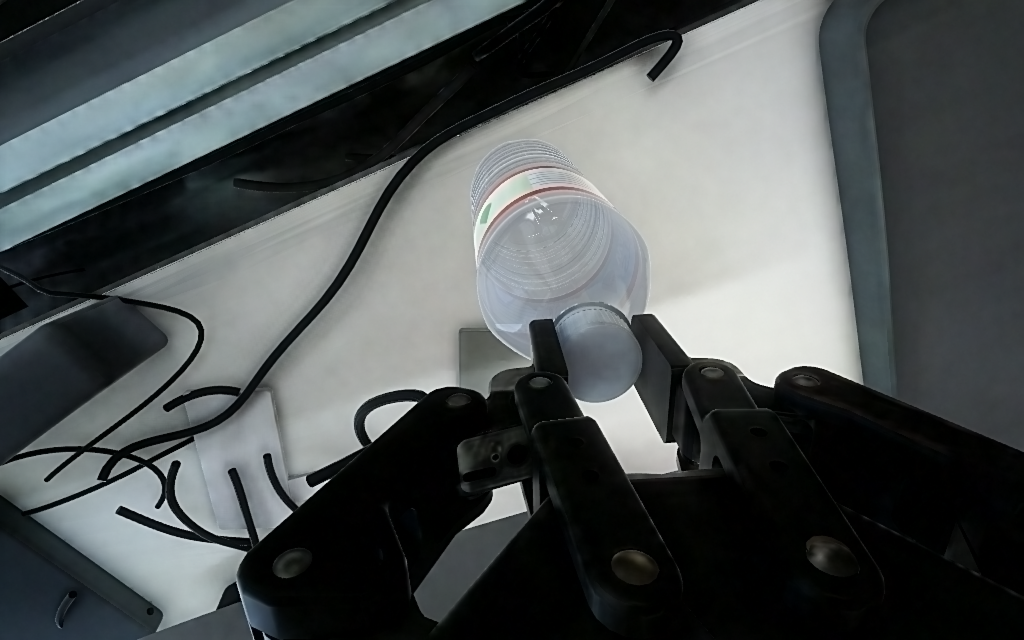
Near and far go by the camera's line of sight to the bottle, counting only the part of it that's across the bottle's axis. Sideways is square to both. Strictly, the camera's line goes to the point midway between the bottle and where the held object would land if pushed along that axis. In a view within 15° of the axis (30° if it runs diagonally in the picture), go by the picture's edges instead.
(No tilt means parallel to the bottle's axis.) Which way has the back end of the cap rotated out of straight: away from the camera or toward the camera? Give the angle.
Toward the camera, 6°
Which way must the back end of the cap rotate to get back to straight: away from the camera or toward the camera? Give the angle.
Away from the camera, 6°
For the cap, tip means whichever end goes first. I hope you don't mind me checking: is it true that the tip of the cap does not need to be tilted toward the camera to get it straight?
No
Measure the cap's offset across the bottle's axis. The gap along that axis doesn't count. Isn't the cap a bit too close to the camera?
No
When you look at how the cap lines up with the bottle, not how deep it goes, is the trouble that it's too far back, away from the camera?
Yes
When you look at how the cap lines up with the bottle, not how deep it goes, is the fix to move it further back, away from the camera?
No
